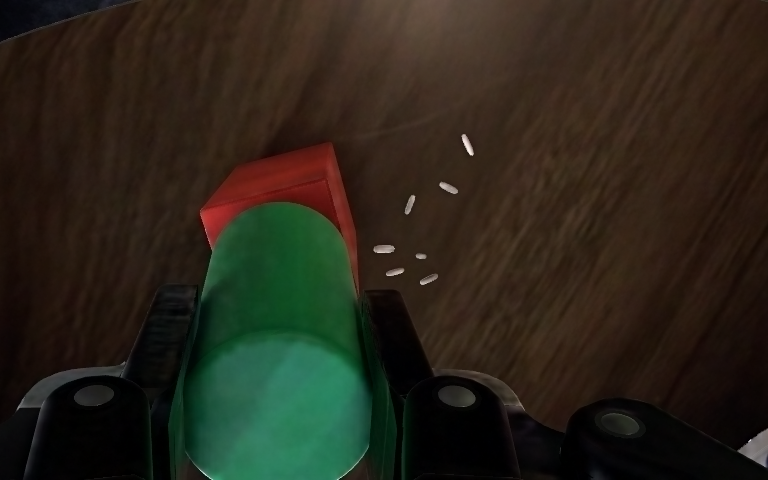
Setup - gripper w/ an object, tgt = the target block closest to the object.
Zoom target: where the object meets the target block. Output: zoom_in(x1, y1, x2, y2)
zoom_in(100, 40, 540, 480)
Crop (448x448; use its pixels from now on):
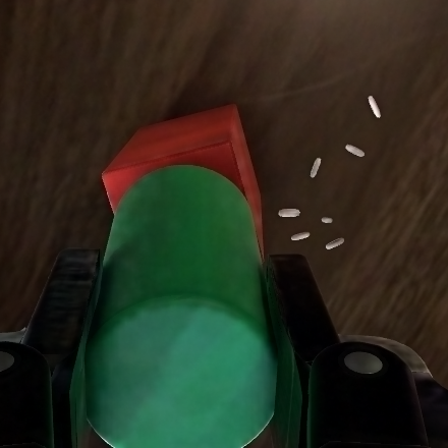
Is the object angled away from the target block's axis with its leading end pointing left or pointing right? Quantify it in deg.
left, 6°
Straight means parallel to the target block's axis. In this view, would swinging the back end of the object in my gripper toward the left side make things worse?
No
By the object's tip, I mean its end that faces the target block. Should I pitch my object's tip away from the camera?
Yes.
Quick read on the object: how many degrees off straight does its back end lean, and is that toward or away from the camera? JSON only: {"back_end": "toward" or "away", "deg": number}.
{"back_end": "away", "deg": 5}
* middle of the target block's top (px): [184, 219]
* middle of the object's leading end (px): [184, 228]
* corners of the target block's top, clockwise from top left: [99, 173], [231, 139], [265, 264], [138, 296]
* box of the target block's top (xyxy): [99, 139, 265, 296]
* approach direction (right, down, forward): [-0.05, -0.25, 0.97]
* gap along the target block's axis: 5.8 mm
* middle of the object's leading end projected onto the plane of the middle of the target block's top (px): [186, 220]
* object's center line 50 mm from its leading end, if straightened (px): [158, 321]
